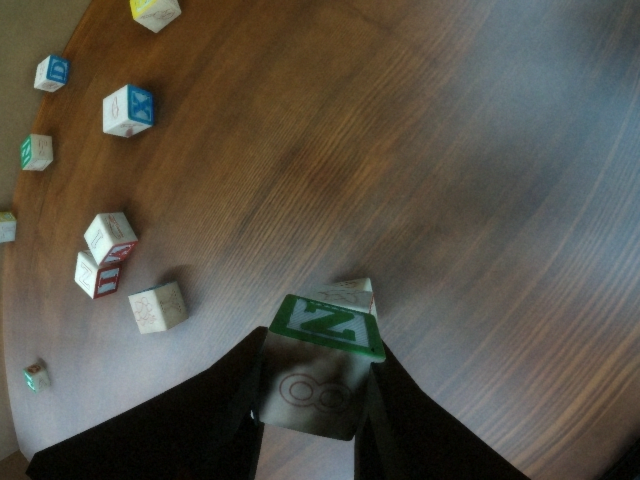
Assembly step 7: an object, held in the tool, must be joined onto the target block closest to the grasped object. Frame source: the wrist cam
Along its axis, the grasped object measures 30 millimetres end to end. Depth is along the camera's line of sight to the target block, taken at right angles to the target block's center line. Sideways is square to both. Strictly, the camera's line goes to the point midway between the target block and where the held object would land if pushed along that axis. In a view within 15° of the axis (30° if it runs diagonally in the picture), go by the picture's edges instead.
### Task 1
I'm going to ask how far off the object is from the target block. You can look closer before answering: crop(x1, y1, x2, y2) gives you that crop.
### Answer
crop(210, 170, 450, 410)
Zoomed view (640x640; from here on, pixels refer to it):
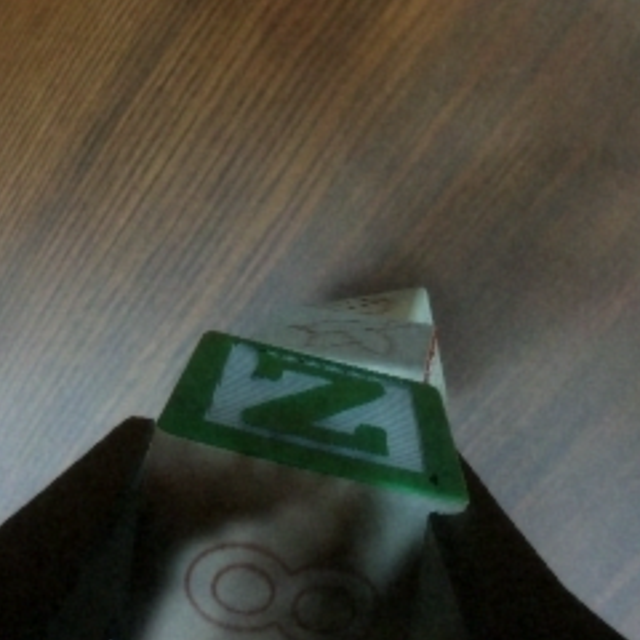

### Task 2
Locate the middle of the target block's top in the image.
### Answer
[325, 439]

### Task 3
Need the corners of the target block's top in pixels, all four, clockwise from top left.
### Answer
[243, 343], [428, 371], [403, 529], [231, 498]

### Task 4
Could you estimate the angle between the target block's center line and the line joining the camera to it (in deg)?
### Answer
25°

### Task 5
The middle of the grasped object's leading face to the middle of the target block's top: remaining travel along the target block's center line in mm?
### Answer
31.6 mm

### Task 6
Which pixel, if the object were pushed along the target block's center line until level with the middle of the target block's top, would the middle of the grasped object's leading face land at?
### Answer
[336, 382]

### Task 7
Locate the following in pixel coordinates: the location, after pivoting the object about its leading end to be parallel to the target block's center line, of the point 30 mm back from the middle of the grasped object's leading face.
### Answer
[226, 582]

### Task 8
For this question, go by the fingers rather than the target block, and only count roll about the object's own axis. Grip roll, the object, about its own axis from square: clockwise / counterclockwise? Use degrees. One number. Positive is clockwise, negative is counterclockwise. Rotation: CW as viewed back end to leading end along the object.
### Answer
9

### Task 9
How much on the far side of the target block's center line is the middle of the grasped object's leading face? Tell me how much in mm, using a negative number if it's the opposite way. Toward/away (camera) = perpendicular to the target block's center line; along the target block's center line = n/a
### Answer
-10.2

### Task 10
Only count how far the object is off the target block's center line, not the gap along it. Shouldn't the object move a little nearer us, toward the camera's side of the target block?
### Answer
No

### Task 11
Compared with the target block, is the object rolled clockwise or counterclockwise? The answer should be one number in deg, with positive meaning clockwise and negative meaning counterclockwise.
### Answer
9

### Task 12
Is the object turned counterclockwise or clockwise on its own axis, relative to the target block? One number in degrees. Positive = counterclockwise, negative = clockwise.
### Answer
-9

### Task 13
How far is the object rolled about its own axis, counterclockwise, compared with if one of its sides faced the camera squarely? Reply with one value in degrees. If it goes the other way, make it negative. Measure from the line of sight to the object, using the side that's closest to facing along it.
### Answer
-7

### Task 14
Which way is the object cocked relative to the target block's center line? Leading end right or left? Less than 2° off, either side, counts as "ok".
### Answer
Left

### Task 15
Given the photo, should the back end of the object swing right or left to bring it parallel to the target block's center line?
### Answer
Left
